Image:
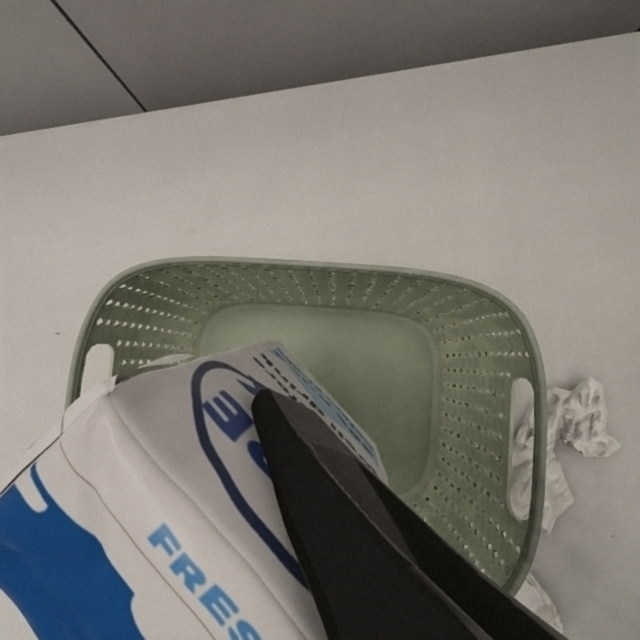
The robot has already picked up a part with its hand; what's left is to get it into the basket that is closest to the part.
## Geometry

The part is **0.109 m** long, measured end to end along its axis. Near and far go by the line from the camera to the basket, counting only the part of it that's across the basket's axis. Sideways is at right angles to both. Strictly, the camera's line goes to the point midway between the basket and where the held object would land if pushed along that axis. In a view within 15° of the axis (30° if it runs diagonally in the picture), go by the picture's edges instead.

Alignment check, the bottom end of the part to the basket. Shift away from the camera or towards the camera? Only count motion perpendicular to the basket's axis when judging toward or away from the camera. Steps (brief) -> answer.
Leading end at (298, 418), basket at (293, 433)
Gap along the axis ≈ 2.5 mm
Pushed straight in, it lands at (299, 417)
Its miss has a component of 16.3 px towards the camera
Scale that way ≈ 2.28 px/mm
Offset = 16.3 / 2.28 = 7.1 mm
So: away

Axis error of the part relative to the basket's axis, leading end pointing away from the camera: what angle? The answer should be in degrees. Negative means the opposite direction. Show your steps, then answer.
If it were straight, the part would be seen about 14° from end-on
It's seen about 18° from end-on
Its back end leans 18 - 14 = 4° away from the camera, so its leading end points towards the camera
So: -4

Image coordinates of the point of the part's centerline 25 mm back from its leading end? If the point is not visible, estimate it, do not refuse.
(287, 437)

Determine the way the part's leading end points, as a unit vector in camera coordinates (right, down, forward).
[0.10, -0.01, 0.99]

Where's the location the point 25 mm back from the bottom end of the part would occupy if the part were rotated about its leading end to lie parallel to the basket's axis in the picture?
(288, 433)
